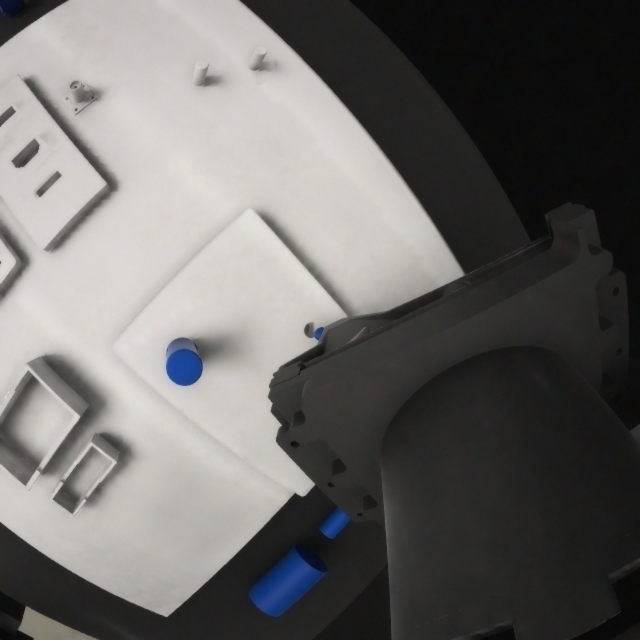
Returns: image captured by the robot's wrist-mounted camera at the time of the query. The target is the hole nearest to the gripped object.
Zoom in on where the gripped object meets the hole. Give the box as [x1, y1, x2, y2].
[270, 280, 370, 380]
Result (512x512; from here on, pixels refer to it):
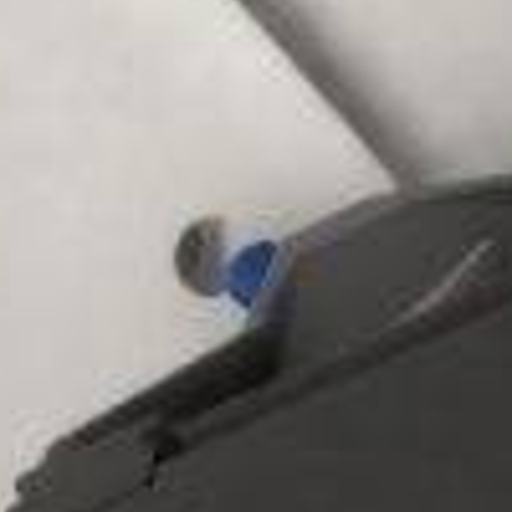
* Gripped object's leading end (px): (258, 275)
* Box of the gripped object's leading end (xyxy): [225, 239, 291, 310]
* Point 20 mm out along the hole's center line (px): (291, 275)
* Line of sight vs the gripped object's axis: 29°
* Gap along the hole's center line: 4.4 mm
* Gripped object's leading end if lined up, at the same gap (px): (229, 260)
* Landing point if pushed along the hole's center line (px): (242, 271)

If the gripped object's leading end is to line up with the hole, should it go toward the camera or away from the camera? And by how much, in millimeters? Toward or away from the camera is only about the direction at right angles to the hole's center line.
3.9 mm toward

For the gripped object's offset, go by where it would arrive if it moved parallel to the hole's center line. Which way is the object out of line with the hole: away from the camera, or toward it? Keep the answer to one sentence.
It is out of line away from the camera.

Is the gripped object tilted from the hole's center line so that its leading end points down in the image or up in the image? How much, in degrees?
Unclear from this view: probably between 29° up and 12° down. A closer look or another angle would help.

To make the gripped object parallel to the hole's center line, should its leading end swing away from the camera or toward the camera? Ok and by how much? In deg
Hard to tell from this view: somewhere between 2° toward and 39° away. I'd look again from closer, or from another side.
